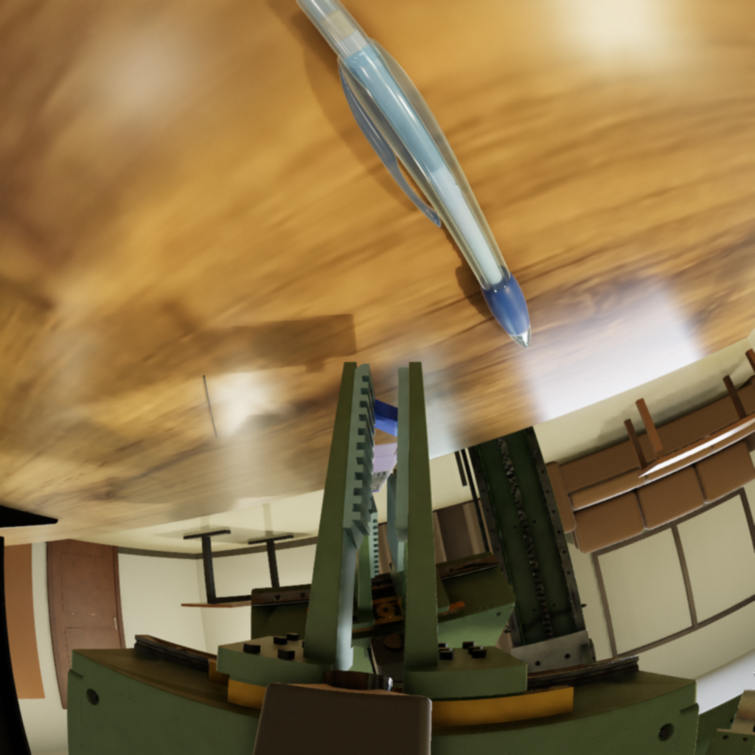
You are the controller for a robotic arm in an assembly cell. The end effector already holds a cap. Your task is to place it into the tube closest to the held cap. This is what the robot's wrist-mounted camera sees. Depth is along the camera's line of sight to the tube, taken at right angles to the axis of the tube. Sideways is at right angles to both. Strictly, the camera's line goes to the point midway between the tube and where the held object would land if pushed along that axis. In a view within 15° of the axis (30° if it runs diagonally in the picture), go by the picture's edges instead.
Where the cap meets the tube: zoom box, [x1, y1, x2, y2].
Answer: [350, 400, 450, 500]
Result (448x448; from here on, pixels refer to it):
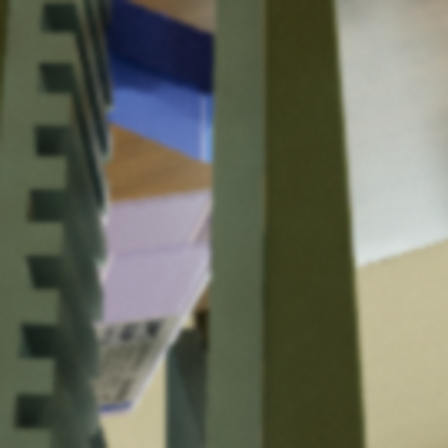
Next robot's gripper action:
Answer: Swing the cap's back end 12.3° right and 3.8° closer to the camera, pivoting on its leading end. Turn it 37.7° counterclockwise, as seen from its back end. Shift the cap 2 mm right and 5 mm closer to the camera. Then guide it straight in.
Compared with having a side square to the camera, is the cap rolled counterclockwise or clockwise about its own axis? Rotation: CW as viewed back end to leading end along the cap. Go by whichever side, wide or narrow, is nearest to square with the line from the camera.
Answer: clockwise
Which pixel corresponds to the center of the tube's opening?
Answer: (163, 223)
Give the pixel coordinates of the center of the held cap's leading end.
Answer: (167, 126)
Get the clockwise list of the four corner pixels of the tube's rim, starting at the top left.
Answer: (100, 209), (217, 193), (226, 237), (108, 254)
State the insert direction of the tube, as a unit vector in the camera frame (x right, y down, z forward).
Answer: [-0.10, 0.47, 0.88]
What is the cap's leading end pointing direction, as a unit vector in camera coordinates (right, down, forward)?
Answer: [0.08, 0.58, 0.81]
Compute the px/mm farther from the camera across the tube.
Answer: 11.9
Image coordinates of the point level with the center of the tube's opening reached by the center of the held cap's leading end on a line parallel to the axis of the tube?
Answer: (157, 155)
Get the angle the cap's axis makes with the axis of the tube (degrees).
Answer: 12.9
